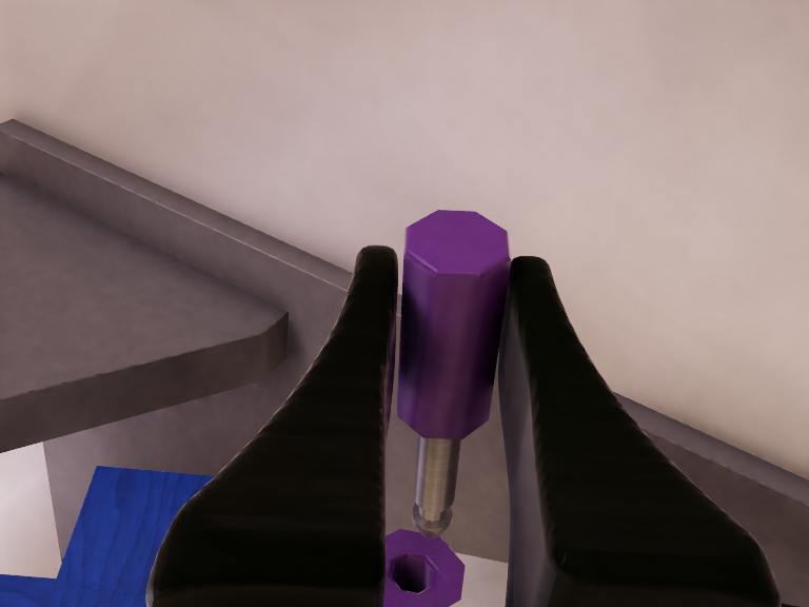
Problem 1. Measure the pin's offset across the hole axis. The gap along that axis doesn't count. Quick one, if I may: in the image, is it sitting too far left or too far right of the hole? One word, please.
right
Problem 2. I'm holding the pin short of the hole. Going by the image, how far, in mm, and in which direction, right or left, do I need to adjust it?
2.0 mm, left
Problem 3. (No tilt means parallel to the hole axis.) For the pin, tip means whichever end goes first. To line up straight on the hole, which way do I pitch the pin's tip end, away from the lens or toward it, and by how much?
Toward the lens, 7°
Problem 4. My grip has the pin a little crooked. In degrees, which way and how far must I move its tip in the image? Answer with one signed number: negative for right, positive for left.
3°
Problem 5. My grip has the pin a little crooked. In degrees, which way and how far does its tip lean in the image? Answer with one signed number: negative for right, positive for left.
-3°
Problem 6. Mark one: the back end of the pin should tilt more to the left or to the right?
right
